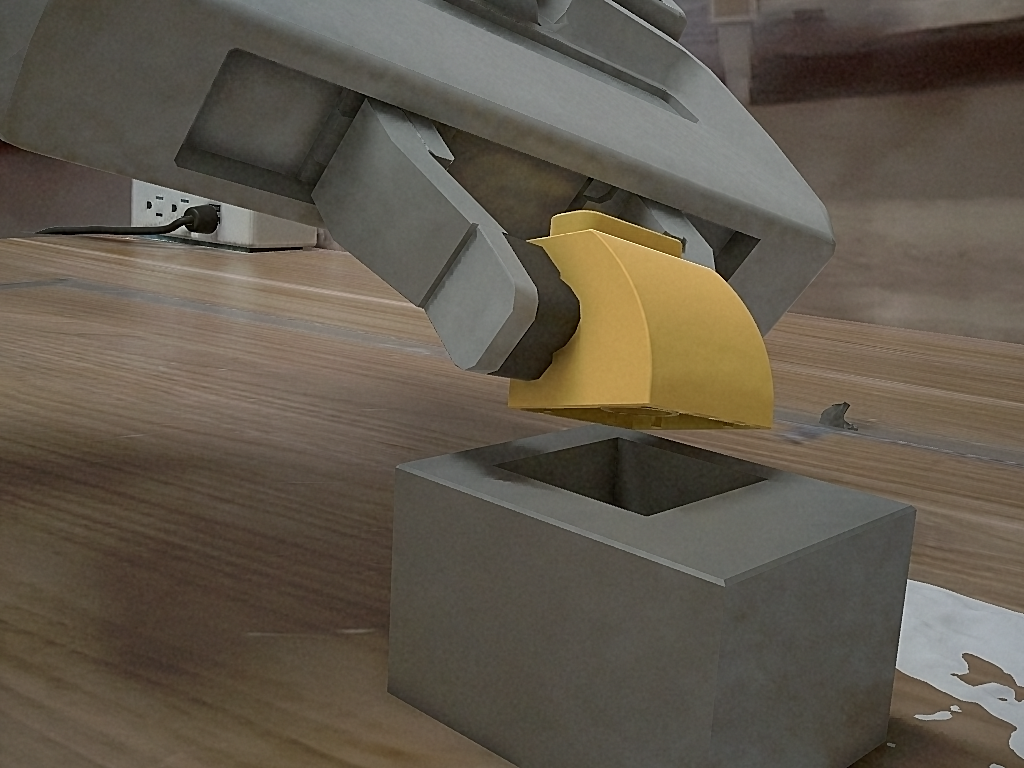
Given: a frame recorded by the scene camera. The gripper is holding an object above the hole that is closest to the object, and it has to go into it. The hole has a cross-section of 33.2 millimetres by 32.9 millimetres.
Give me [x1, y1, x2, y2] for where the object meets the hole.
[340, 110, 870, 640]
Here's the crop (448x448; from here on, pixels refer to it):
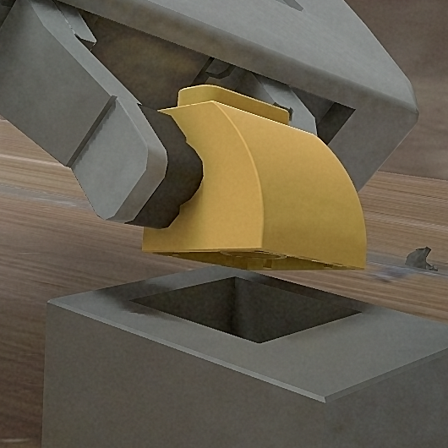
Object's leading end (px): (252, 261)
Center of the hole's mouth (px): (245, 306)
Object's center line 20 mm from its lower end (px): (260, 162)
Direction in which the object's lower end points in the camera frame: [-0.09, 0.99, -0.12]
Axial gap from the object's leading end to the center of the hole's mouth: 8.9 mm
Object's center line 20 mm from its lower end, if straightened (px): (260, 161)
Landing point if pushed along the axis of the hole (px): (249, 304)
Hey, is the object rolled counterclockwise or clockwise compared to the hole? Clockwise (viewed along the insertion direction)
Clockwise
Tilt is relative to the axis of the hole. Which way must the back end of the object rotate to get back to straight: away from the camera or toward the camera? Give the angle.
Toward the camera, 18.8°
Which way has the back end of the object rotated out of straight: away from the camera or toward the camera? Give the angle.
Away from the camera, 18.8°
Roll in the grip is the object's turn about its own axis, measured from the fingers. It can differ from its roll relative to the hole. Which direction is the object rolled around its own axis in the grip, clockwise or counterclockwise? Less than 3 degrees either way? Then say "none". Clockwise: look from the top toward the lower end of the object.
none
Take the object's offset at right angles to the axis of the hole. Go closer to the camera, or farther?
Closer.
